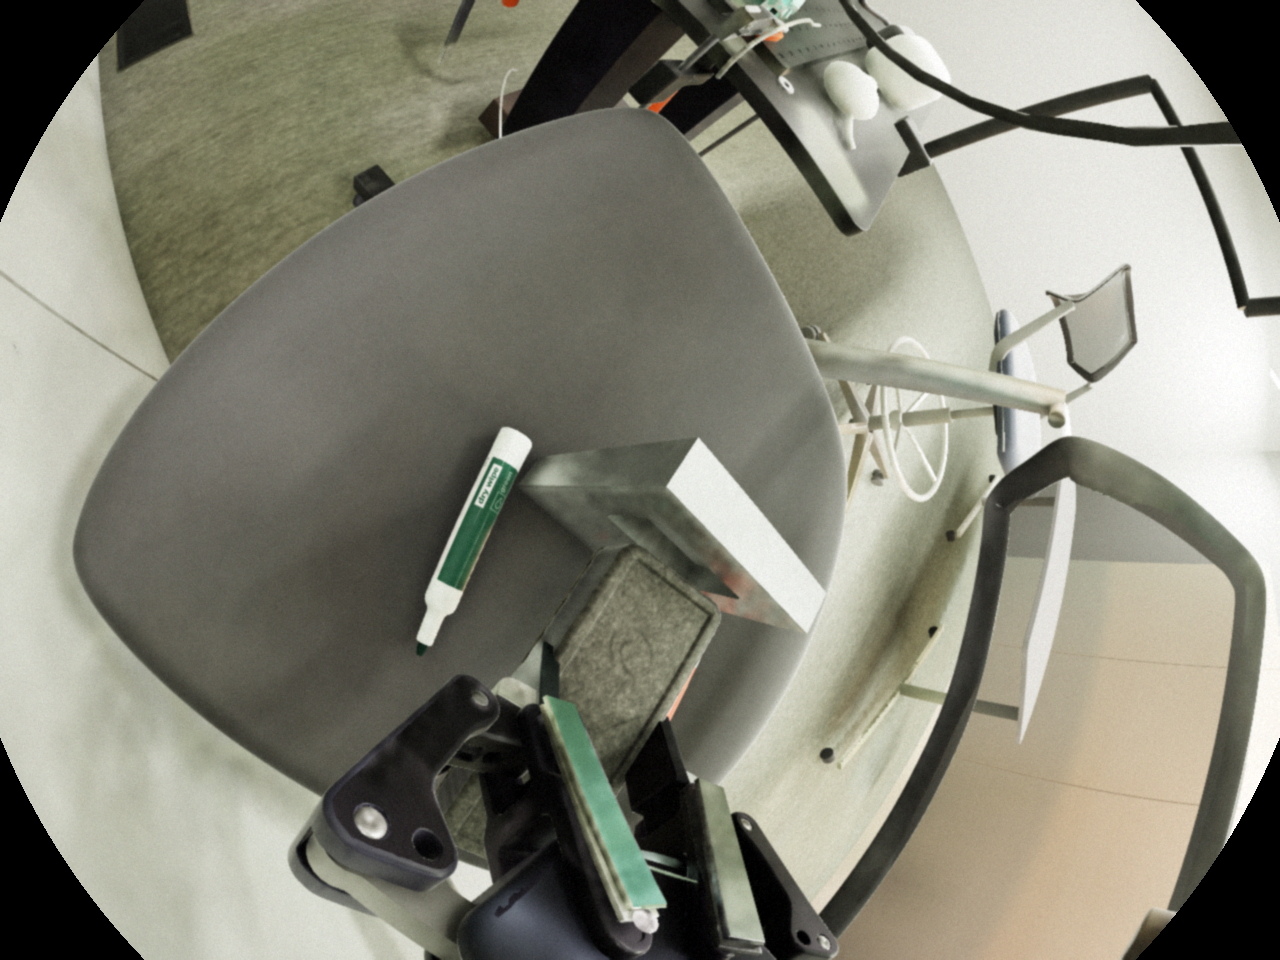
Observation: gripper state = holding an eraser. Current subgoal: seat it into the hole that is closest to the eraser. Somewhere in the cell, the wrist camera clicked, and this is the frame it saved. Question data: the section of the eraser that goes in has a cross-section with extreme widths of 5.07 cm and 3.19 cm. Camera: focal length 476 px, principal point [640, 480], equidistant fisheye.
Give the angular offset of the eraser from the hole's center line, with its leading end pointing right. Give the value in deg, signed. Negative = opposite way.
-1

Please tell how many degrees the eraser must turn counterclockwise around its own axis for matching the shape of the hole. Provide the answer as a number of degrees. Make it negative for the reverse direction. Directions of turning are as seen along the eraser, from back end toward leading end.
-11

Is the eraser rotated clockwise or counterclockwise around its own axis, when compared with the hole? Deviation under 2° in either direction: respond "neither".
Counterclockwise

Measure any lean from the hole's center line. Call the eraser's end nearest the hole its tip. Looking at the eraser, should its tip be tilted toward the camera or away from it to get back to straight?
toward

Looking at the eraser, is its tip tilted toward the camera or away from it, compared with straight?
away

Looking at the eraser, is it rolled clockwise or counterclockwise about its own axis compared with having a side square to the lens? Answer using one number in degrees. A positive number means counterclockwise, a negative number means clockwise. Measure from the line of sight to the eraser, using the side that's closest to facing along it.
-25

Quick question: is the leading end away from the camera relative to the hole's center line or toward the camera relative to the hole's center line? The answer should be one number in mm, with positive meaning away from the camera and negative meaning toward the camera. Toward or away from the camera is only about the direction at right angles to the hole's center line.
-2

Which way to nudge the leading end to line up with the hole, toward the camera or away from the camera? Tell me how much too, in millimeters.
Away, 2 mm
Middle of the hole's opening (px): [673, 558]
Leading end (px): [663, 574]
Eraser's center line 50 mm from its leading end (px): [595, 684]
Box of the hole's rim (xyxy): [603, 513, 742, 601]
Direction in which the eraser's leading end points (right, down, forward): [0.51, -0.77, 0.39]
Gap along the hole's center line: 8 mm
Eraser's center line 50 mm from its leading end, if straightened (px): [593, 683]
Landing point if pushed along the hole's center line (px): [674, 557]
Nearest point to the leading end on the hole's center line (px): [662, 575]
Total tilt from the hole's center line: 2°
